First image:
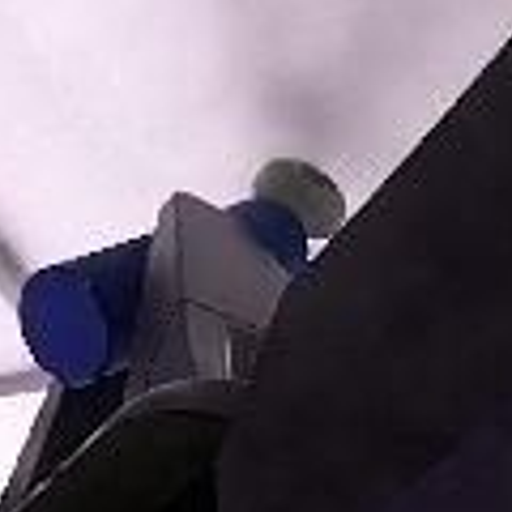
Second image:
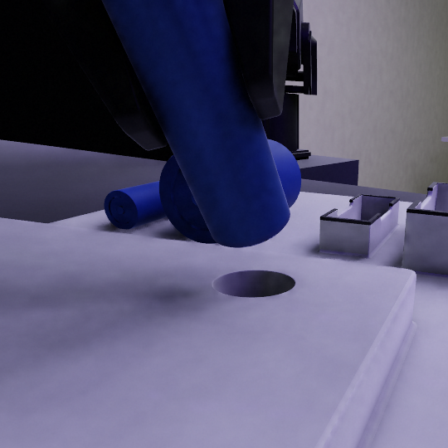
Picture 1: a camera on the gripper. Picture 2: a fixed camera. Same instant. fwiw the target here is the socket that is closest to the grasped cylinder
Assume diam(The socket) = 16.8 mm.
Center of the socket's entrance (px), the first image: [298, 200]
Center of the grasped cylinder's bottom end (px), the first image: [267, 244]
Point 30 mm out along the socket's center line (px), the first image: [218, 318]
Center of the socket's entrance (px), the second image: [254, 282]
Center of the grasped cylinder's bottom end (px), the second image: [251, 223]
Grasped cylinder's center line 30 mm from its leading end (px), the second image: [190, 66]
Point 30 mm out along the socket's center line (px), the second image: [248, 129]
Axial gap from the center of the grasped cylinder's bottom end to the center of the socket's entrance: 12 mm
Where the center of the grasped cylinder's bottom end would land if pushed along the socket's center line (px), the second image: [253, 282]
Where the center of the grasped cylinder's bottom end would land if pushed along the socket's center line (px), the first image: [297, 198]

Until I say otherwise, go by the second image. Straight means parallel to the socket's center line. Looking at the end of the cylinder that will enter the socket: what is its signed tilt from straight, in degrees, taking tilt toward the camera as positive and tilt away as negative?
-19.8°

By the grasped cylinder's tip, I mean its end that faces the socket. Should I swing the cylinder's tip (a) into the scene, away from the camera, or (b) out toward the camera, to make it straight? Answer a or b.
b

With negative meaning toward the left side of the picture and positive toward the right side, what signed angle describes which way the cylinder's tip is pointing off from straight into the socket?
+16.5°
